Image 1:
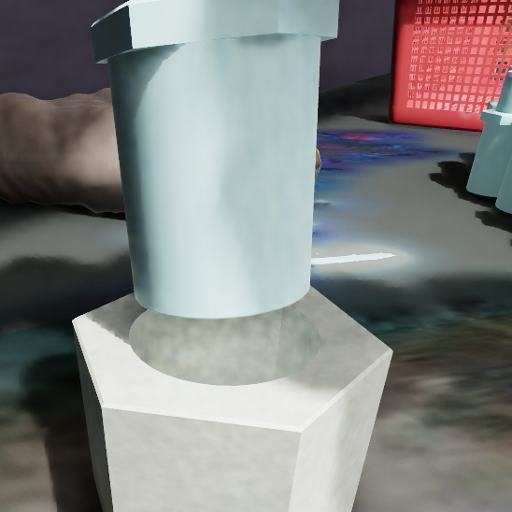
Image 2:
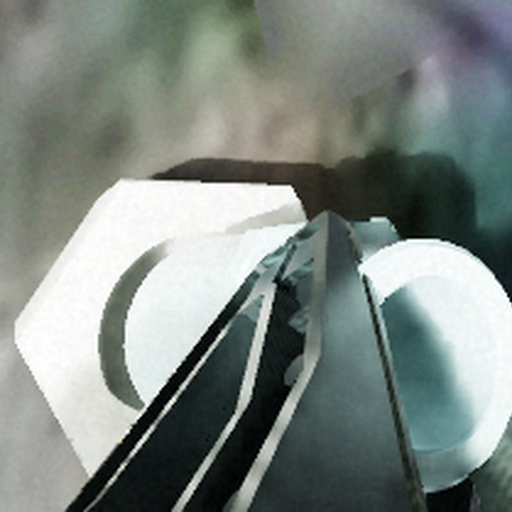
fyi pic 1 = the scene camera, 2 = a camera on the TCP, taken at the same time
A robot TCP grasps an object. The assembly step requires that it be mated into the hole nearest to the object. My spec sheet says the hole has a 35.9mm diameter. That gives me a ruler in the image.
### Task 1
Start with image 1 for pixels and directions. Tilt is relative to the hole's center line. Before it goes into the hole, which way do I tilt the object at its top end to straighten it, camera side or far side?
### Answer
Camera side
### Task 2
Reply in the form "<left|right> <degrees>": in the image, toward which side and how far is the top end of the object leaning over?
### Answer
left 4
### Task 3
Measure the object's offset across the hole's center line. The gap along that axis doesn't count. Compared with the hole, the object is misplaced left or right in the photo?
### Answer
Left
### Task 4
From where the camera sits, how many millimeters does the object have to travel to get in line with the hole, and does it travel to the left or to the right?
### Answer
0.8 mm, to the right
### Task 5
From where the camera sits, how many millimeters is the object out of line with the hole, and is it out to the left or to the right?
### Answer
0.8 mm, to the left
